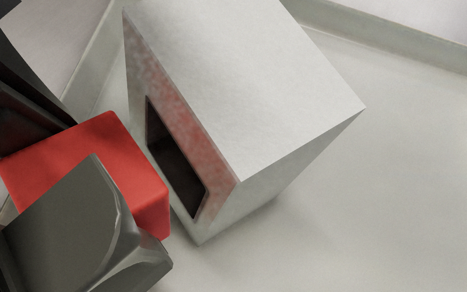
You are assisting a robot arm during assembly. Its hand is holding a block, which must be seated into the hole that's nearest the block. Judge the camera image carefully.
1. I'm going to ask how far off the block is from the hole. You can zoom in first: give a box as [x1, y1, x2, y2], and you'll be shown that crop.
[30, 0, 270, 240]
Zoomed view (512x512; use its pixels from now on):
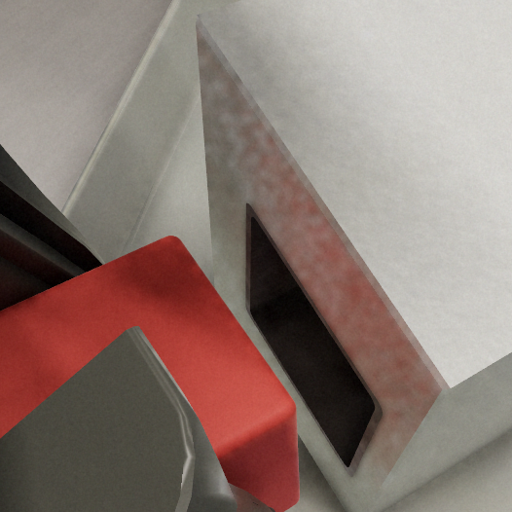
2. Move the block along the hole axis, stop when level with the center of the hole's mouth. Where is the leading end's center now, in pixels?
(304, 342)
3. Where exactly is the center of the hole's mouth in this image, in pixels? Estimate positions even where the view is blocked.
(303, 352)
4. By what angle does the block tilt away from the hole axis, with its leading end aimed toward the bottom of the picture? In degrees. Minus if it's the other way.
-1
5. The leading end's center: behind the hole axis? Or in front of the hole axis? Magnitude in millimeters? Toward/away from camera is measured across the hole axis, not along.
3.7 mm in front
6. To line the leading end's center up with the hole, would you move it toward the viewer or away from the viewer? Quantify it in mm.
3.7 mm away
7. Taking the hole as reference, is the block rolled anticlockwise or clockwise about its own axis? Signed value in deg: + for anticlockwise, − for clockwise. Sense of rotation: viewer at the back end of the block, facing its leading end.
+9
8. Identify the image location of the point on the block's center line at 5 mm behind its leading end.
(215, 388)
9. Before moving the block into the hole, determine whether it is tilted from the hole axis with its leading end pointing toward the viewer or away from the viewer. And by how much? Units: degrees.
1 degree away
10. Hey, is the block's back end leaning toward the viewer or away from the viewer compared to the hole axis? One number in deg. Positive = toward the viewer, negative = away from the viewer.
+1
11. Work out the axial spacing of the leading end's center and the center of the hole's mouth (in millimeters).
11.3
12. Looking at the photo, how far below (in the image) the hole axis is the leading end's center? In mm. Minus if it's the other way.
-1.5
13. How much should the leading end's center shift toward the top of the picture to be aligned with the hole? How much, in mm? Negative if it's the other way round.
-1.5
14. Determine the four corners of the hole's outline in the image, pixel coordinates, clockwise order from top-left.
(251, 212), (376, 405), (347, 469), (249, 313)
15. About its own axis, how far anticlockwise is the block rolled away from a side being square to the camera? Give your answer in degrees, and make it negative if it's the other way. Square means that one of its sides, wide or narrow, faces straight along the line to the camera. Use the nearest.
+27
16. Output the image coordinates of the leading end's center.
(243, 373)
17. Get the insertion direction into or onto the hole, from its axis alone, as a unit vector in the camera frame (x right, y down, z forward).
[0.81, -0.44, 0.39]
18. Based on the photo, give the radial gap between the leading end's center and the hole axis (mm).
4.0
